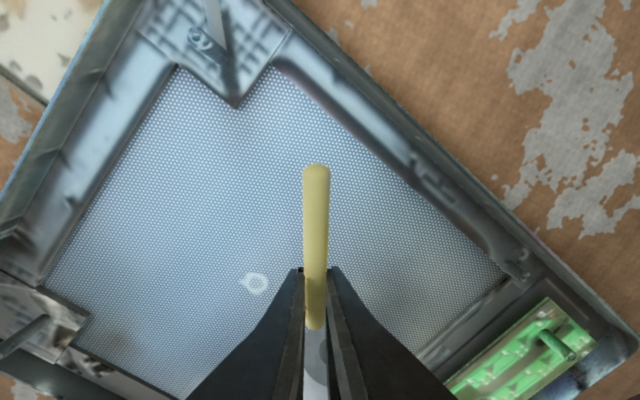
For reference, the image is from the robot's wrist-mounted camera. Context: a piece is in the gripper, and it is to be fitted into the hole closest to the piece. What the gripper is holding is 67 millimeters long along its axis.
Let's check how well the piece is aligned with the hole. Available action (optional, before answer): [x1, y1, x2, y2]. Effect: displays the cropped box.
[250, 260, 390, 400]
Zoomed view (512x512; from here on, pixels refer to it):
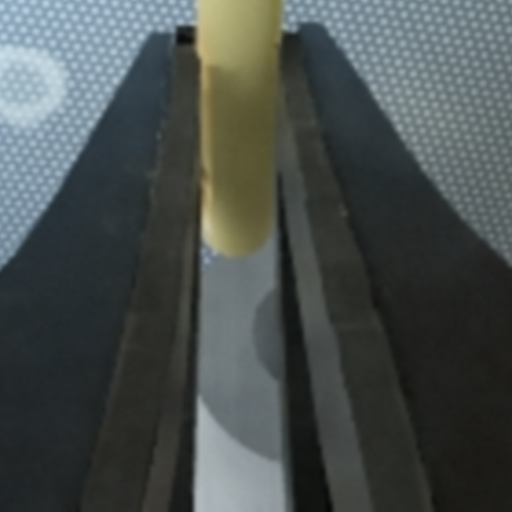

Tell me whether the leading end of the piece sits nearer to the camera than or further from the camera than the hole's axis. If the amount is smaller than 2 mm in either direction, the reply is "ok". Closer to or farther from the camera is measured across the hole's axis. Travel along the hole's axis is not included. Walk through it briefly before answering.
Leading end at [236, 234], hole at [304, 332]
Gap along the axis ≈ 19.5 mm
Pushed straight in, it lands at [234, 338]
Its miss has a component of 10.8 px nearer to the camera
Scale that way ≈ 8.4 px/mm
Offset = 10.8 / 8.4 = 1.3 mm
=> ok
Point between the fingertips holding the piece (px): [237, 75]
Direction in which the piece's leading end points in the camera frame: [-0.02, 0.88, 0.48]
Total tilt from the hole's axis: 1°
